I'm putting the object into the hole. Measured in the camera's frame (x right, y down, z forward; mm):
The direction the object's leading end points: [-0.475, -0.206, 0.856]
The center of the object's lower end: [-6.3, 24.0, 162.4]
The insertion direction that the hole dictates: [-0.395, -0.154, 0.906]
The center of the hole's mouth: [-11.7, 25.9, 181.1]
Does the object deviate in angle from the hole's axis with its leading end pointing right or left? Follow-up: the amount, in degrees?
Left, 5.1°
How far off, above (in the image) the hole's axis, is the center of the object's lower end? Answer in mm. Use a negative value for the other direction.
5.0
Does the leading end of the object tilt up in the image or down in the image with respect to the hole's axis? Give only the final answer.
Up
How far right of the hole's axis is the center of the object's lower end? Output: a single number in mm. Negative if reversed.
-2.2
